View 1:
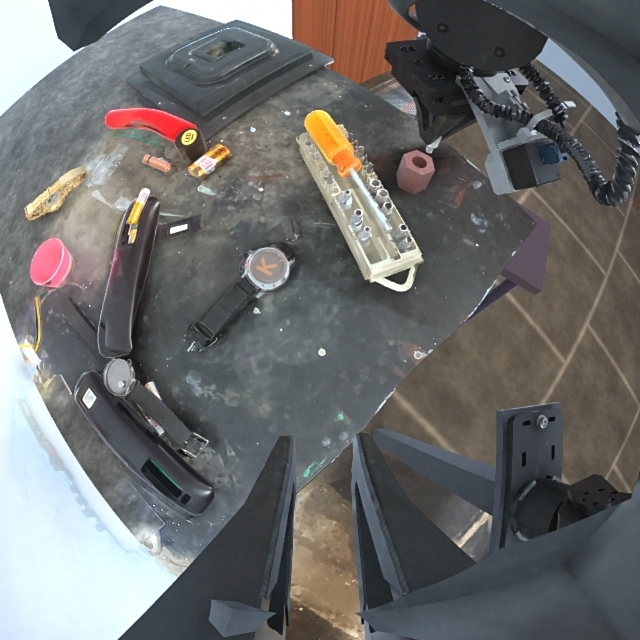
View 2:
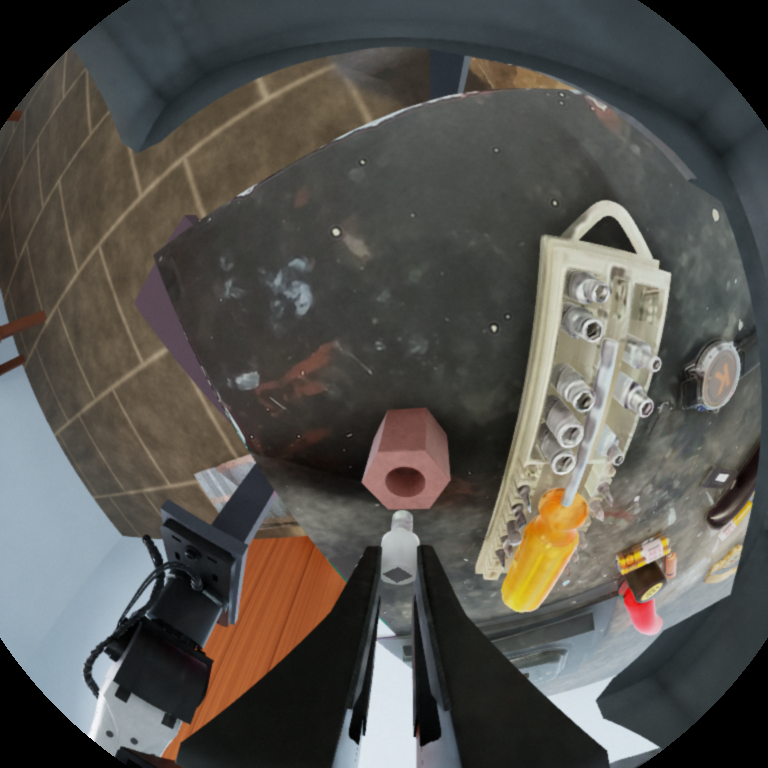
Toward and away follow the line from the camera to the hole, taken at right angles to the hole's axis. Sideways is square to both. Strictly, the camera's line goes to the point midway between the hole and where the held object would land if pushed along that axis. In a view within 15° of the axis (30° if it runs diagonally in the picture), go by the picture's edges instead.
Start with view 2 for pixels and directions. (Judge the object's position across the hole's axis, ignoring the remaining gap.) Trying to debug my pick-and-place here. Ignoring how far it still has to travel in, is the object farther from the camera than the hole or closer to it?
Closer
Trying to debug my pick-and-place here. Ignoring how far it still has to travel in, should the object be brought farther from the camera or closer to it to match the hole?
Farther
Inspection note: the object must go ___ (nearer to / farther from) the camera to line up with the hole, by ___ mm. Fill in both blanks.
Farther from, 6 mm
